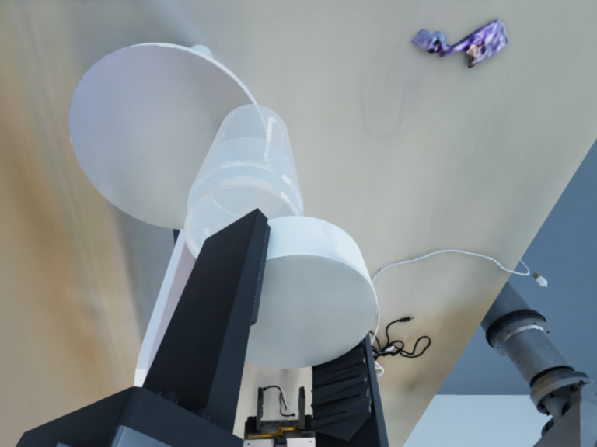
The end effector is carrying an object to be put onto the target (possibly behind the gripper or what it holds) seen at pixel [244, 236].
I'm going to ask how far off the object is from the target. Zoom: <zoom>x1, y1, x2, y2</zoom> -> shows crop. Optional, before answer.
<zoom>120, 30, 480, 390</zoom>
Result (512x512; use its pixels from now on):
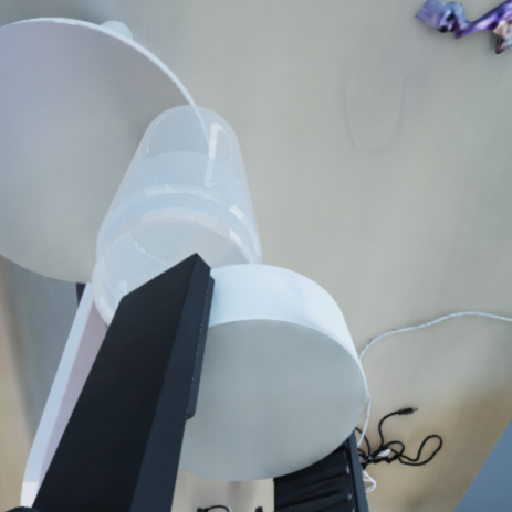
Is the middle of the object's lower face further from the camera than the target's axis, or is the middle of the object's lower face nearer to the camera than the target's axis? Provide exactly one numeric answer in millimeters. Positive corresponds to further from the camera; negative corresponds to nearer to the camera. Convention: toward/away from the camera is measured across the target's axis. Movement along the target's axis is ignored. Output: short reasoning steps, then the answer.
Leading end at [245, 350], target at [177, 293]
Gap along the axis ≈ 32.8 mm
Pushed straight on, it lands at [240, 293]
Its miss has a component of 0.5 px further from the camera
Scale that way ≈ 2.07 px/mm
Offset = 0.5 / 2.07 = 0.2 mm
Answer: 0.2
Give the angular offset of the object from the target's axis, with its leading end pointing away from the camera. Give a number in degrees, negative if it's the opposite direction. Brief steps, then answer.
Leading end at [245, 350]
20 mm back along its center line: [249, 395]
If it were straight, that would be at [248, 395]
The difference has a component of 0.4 px nearer to the camera
At about 2.31 px/mm, that's 0.4 / 2.31 = 0.2 mm
Its back end leans asin(0.2 / 20) = 1° that way, so its leading end points further from the camera
Answer: 1
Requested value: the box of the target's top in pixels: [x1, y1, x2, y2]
[91, 218, 259, 354]
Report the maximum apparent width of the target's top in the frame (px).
168
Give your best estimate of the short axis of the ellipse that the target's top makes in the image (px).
135
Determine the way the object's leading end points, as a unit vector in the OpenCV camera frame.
[-0.08, -0.54, 0.84]
